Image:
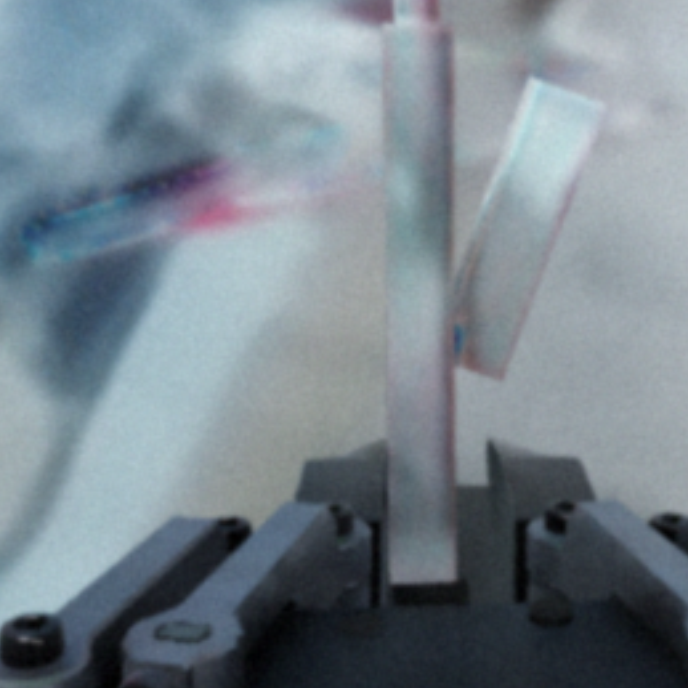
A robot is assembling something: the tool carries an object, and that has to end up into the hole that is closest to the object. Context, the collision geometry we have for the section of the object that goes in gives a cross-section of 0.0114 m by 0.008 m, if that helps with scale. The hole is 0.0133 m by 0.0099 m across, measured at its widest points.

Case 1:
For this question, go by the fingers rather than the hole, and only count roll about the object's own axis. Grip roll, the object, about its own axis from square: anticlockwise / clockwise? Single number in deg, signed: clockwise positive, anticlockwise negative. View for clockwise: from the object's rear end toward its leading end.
-2.6

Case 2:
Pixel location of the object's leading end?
[421, 572]

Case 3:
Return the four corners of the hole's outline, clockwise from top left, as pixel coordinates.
[392, 578], [467, 579], [471, 617], [392, 616]

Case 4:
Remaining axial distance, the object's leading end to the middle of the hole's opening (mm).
5.5 mm

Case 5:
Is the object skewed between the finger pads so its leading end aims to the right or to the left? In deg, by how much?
1.5° right

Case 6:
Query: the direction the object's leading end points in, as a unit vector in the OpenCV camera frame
[0.02, 0.98, 0.18]

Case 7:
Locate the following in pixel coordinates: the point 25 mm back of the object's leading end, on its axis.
[417, 432]

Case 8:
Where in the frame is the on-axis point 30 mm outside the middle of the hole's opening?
[439, 446]

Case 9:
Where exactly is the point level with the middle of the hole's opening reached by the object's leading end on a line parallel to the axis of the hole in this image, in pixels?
[420, 598]

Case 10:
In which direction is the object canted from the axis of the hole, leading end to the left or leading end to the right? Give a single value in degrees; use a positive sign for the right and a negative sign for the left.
+4.4

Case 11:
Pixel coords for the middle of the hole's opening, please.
[431, 597]

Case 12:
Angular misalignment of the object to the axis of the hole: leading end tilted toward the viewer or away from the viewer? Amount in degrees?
10.4° toward

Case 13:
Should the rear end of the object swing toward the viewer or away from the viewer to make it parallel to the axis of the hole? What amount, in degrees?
10.4° toward

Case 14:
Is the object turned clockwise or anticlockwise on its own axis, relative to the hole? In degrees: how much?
1.2° anticlockwise
